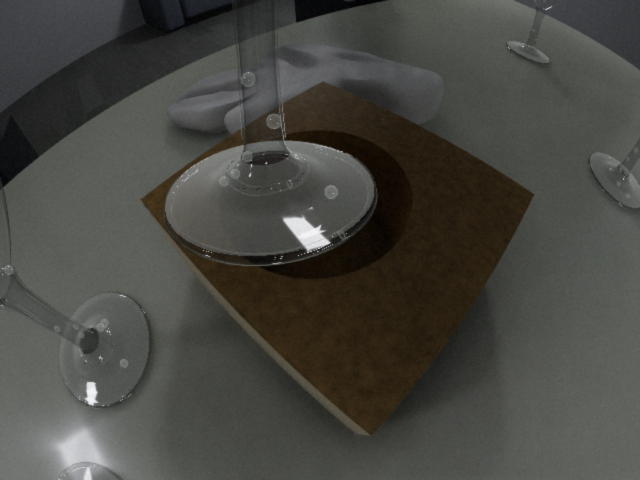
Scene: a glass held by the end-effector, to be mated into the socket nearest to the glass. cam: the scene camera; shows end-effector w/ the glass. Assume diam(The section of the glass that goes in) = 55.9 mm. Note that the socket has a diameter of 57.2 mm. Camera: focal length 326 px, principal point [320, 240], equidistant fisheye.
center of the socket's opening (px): [314, 190]
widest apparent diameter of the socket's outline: 194 px
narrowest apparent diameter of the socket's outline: 147 px
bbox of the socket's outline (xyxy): [218, 130, 412, 279]
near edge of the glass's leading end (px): [275, 268]
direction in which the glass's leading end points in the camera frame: [-0.01, 0.76, 0.65]
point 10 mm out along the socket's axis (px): [312, 165]
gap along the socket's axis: 8.0 mm
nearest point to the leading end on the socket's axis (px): [313, 170]
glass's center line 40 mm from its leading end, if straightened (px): [237, 48]
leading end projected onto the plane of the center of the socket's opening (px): [273, 211]
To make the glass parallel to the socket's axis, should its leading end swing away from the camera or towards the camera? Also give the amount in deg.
away, 15°
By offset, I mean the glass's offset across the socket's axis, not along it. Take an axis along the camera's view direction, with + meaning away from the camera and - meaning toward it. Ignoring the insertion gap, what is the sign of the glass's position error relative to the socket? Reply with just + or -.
-
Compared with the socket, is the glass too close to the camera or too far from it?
Too close
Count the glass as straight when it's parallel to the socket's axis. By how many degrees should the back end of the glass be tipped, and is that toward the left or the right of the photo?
5°, toward the left.
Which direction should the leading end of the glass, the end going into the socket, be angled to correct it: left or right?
right
